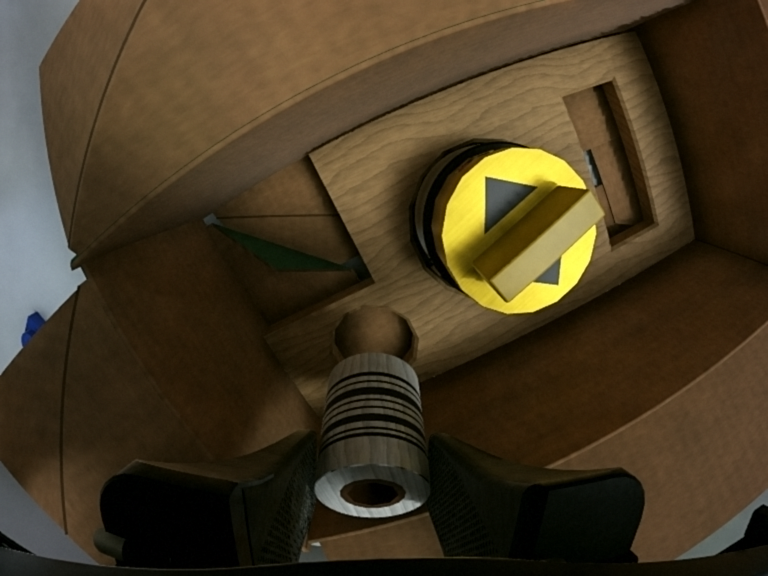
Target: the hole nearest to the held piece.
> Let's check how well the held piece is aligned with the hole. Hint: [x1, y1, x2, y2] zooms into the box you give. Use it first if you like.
[200, 270, 490, 560]
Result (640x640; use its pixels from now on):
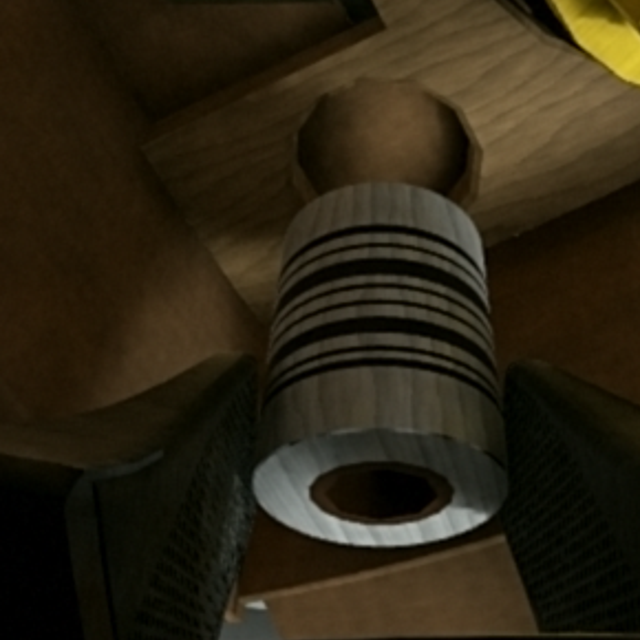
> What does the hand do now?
Tilt the held piece's rear end 11 deg toward the viewer, pivoting on its leading end. Shift the held piece 0.22 cm toward the viewer. Then guide it straight in.
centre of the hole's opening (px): [382, 169]
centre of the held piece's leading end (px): [382, 256]
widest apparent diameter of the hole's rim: 193 px
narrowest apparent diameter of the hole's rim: 169 px
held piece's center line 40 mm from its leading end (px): [381, 458]
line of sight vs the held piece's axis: 45 deg
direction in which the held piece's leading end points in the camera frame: [-0.02, -0.50, 0.87]
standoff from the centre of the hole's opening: 2.83 cm
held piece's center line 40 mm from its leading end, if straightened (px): [380, 423]
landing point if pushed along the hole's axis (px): [382, 179]
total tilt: 11 deg
